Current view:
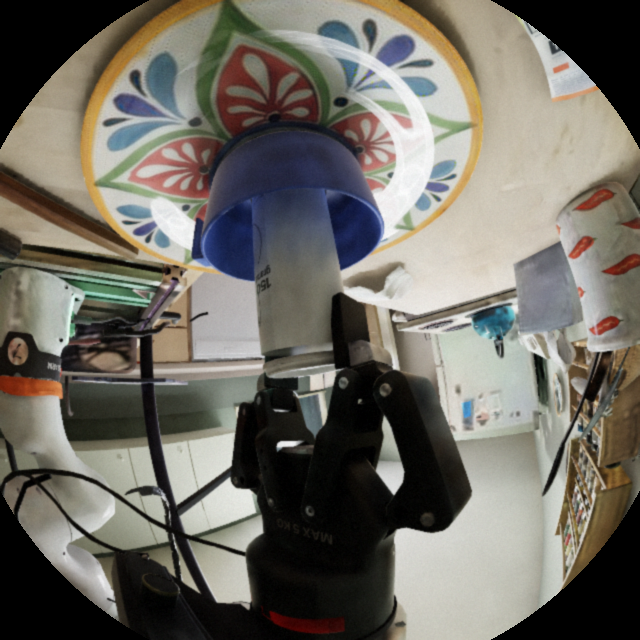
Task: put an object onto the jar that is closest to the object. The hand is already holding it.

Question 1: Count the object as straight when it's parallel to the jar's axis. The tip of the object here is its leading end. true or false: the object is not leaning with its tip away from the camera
false
